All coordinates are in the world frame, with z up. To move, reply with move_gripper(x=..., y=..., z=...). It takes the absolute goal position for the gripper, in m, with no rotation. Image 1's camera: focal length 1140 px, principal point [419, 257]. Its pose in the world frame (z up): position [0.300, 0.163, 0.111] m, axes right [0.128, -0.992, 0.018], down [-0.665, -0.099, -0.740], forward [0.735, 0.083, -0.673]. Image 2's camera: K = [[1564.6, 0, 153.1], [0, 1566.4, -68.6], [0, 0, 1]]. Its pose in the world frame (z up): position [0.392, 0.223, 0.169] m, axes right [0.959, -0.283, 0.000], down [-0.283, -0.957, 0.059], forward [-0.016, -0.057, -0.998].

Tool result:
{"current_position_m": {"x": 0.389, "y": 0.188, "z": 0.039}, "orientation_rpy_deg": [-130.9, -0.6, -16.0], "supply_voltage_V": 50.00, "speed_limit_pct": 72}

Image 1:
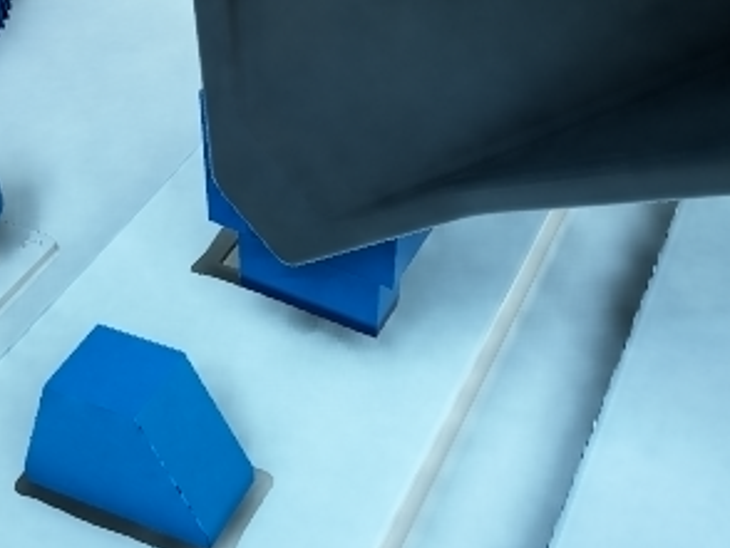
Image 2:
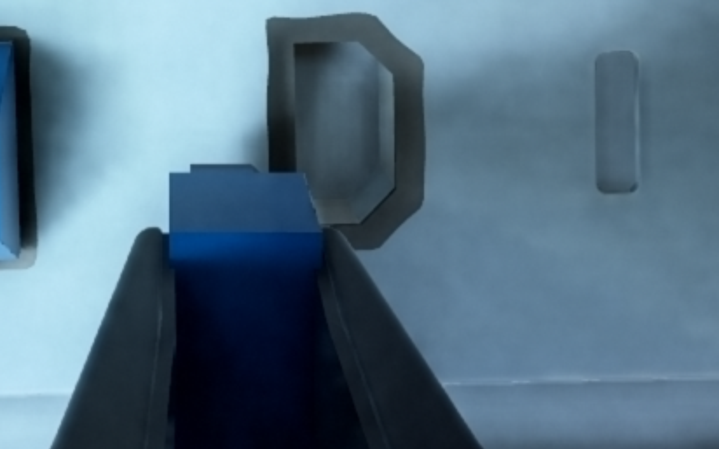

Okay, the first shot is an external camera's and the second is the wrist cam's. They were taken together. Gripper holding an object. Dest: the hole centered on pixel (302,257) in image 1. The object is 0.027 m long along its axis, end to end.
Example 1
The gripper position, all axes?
{"x": 0.389, "y": 0.188, "z": 0.039}
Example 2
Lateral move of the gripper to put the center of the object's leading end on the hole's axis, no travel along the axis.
move_gripper(x=0.403, y=0.194, z=0.039)
